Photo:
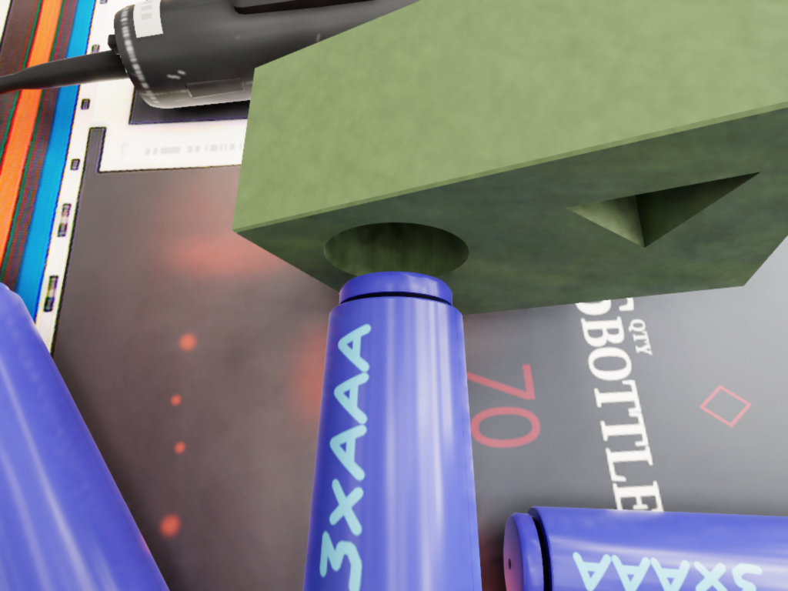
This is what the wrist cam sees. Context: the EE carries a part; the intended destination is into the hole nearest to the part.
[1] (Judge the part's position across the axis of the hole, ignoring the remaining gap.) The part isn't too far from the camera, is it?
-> Yes, it is.
